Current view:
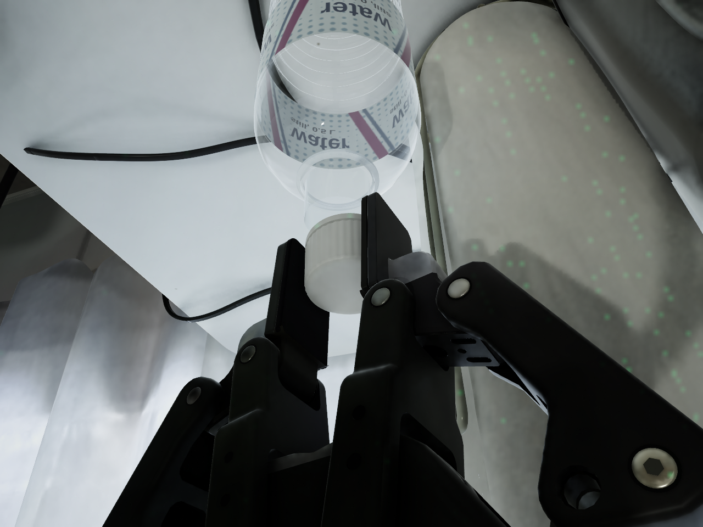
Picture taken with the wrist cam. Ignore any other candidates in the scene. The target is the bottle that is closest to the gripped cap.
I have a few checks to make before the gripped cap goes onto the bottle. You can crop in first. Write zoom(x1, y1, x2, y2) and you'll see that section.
zoom(270, 160, 420, 310)
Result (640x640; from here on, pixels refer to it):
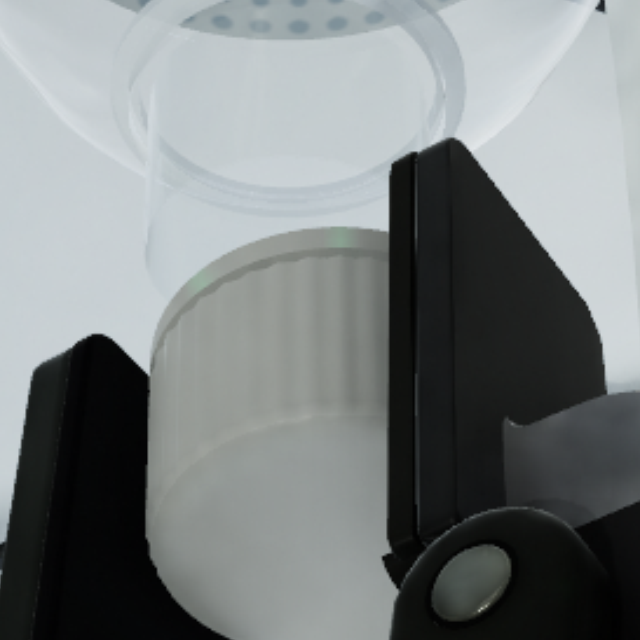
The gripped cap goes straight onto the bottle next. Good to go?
Not yet. Tilt the gripped cap's tail end 7° farther from the camera, pivoting on its leading end. Shift the gripped cap 3.4 mm left and 2.4 mm closer to the camera. Then push it straight on.
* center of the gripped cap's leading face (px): (334, 365)
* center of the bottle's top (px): (287, 256)
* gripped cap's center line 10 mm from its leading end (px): (338, 463)
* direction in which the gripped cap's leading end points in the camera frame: [-0.03, -0.73, 0.69]
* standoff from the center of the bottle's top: 8.7 mm
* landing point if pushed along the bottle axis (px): (332, 276)
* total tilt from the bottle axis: 7°
